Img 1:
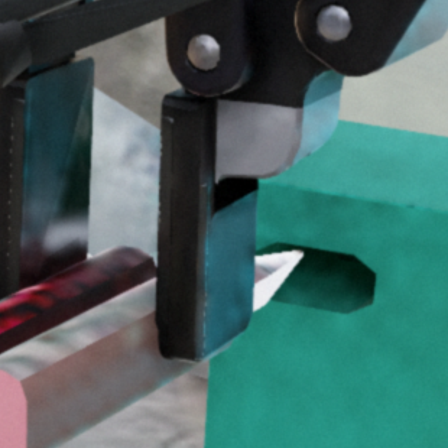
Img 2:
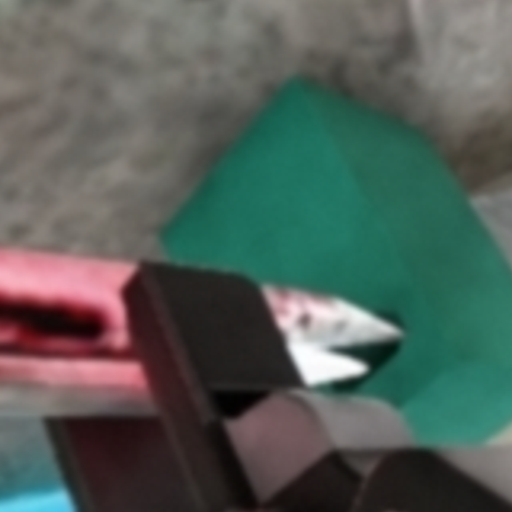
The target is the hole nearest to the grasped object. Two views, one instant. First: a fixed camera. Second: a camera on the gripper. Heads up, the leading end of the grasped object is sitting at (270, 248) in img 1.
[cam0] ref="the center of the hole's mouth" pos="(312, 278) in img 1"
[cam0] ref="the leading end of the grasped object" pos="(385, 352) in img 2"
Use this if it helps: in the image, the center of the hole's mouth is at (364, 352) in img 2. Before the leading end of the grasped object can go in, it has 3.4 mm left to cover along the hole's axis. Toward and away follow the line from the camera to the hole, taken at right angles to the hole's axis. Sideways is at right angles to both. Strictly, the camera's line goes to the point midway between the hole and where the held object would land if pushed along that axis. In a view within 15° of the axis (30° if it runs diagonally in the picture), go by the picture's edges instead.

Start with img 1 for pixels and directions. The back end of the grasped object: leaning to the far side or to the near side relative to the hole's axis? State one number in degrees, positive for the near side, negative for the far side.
0
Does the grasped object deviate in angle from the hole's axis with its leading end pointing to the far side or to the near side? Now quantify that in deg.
0°
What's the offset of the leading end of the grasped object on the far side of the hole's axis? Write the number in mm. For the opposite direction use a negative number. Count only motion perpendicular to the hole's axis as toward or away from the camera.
2.2
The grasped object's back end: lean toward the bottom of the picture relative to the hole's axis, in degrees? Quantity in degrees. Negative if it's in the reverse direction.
0
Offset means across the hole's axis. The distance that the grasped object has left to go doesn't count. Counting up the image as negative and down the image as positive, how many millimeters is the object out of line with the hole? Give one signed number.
-7.6 mm
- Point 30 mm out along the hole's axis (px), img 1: (237, 322)
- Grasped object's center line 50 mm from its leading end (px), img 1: (134, 319)
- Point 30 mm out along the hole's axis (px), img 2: (257, 341)
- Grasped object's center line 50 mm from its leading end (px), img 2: (183, 335)
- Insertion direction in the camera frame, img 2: [0.66, 0.02, 0.75]
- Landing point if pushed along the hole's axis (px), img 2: (395, 353)
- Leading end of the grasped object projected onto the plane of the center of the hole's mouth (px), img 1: (279, 243)
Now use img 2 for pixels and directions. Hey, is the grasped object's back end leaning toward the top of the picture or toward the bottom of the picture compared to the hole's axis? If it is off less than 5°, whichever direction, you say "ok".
ok
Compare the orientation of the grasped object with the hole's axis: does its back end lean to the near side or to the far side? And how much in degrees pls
0°
